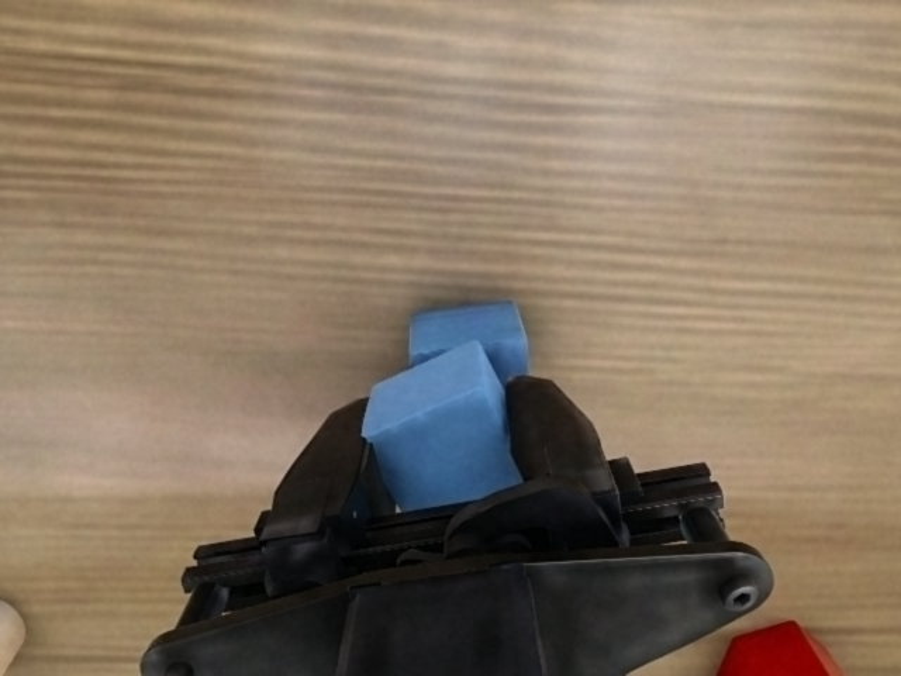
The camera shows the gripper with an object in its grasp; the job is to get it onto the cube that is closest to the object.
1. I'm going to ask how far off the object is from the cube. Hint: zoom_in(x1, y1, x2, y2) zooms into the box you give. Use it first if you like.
zoom_in(310, 290, 580, 560)
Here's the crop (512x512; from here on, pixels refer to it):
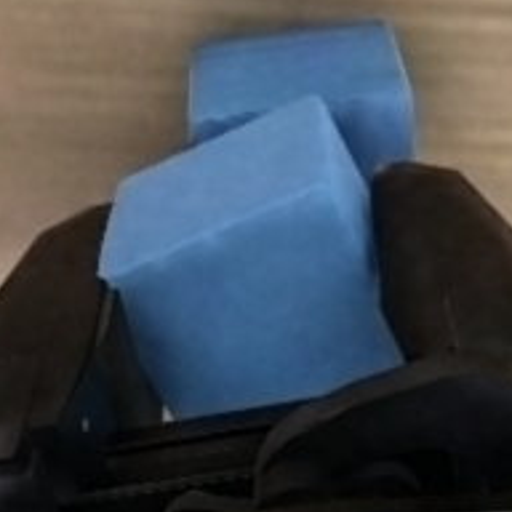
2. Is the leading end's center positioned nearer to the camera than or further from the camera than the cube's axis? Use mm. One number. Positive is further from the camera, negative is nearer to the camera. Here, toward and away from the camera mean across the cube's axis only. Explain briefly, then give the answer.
Leading end at x=263, y=225, cube at x=309, y=203
Gap along the axis ≈ 3.4 mm
Pushed straight on, it lands at x=262, y=213
Its miss has a component of 3.7 px further from the camera
Scale that way ≈ 6.55 px/mm
Offset = 3.7 / 6.55 = 0.6 mm
Answer: 0.6
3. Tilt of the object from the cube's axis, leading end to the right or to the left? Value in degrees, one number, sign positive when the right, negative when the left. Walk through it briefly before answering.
Leading end at x=263, y=225
20 mm back along its center line: x=260, y=302
If it were straight, that would be at x=272, y=309
The difference has a component of 10.4 px to the left
At about 8.46 px/mm, that's 10.4 / 8.46 = 1.2 mm
Its back end leans asin(1.2 / 20) = 3° that way, so its leading end points to the right
Answer: 3
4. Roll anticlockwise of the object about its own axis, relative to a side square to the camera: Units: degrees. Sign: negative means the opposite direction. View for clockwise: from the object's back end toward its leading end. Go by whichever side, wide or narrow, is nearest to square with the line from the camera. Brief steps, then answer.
Across its leading end, its midline runs from x=165, y=269 to x=364, y=181
Square to the camera, that would run from x=152, y=221 to x=375, y=230
So it's rolled about 29° anticlockwise
Answer: 29
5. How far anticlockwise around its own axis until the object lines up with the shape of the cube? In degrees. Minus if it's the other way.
-21
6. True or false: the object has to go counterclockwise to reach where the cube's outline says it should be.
False.
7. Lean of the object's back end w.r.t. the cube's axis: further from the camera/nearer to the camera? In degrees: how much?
3° nearer
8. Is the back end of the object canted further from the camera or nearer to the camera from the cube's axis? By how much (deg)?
3° nearer
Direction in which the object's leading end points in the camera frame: [0.01, -0.36, 0.93]
